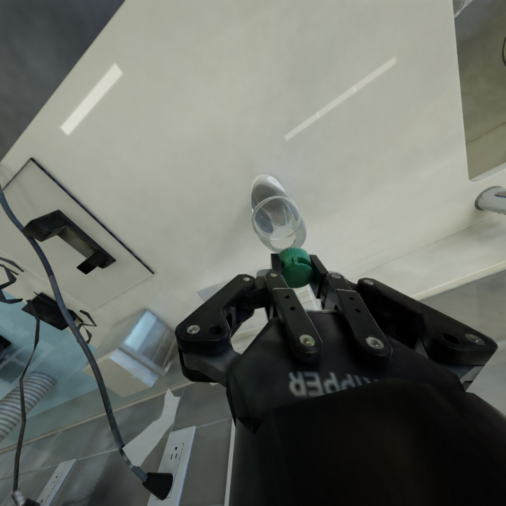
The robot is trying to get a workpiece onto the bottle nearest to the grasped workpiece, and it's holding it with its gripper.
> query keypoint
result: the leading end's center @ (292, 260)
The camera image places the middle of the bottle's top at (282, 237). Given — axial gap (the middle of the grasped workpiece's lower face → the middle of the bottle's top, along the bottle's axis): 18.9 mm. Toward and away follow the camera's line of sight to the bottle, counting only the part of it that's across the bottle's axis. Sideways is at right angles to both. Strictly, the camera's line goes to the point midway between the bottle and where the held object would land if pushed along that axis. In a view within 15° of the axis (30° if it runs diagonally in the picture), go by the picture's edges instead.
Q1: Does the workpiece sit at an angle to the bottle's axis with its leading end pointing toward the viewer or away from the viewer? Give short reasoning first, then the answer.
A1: If it were straight, the workpiece would be seen about 32° from end-on
It's seen about 42° from end-on
Its rear end leans 42 - 32 = 10° away from the viewer, so its leading end points toward the viewer
=> Toward

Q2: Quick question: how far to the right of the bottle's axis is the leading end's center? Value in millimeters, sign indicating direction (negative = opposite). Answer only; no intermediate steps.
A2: 2.6

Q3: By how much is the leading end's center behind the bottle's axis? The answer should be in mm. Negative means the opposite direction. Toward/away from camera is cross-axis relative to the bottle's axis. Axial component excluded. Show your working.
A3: Leading end at (292, 260), bottle at (282, 237)
Gap along the axis ≈ 18.9 mm
Pushed straight on, it lands at (289, 250)
Its miss has a component of 14.1 px away from the viewer
Scale that way ≈ 0.92 px/mm
Offset = 14.1 / 0.92 = 15.3 mm
=> 15.3

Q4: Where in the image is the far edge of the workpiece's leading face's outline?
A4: (296, 271)

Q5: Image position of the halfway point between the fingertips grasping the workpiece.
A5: (291, 264)

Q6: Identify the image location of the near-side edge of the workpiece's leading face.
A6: (288, 247)

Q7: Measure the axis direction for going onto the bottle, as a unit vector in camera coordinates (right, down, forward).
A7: [0.02, -0.48, 0.88]

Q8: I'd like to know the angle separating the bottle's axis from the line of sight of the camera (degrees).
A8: 25°

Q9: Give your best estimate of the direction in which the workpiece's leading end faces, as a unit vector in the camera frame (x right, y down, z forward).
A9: [0.03, -0.63, 0.77]

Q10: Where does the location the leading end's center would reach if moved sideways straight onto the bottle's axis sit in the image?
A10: (285, 246)

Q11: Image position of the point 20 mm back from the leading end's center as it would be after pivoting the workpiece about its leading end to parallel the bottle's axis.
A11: (296, 273)

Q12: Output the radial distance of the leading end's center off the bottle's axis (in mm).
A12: 15.5 mm
